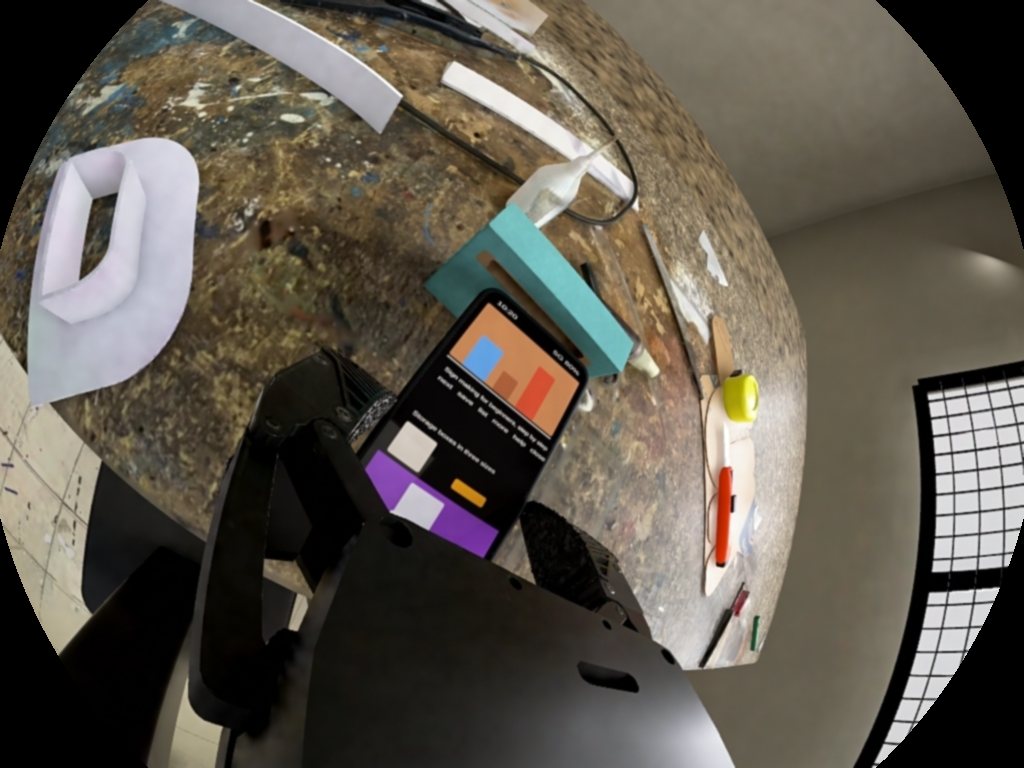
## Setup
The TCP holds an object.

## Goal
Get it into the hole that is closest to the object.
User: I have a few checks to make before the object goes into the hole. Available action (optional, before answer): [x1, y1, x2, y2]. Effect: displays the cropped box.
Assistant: [380, 190, 740, 550]
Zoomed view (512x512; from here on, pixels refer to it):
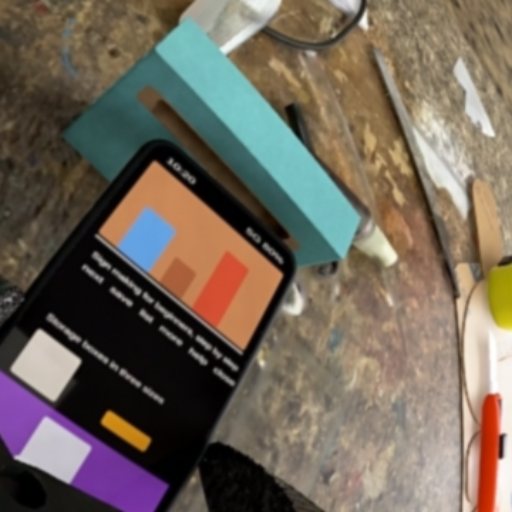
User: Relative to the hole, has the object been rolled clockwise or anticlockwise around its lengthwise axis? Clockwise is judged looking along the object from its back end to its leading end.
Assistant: Anticlockwise
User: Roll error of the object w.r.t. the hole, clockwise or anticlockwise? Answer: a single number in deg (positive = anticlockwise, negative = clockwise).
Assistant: 7.8
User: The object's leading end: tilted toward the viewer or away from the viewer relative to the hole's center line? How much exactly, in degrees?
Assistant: 0.2 deg away
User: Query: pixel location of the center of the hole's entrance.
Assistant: [223, 174]
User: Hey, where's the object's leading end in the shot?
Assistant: [230, 199]
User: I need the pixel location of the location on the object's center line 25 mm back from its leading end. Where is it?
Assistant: [201, 244]
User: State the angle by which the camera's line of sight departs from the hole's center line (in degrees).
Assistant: 52.4
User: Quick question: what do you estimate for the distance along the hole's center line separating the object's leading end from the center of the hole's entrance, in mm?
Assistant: 10.4
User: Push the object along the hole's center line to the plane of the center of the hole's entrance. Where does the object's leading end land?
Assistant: [241, 182]
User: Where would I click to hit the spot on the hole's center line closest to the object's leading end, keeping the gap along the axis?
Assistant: [212, 191]
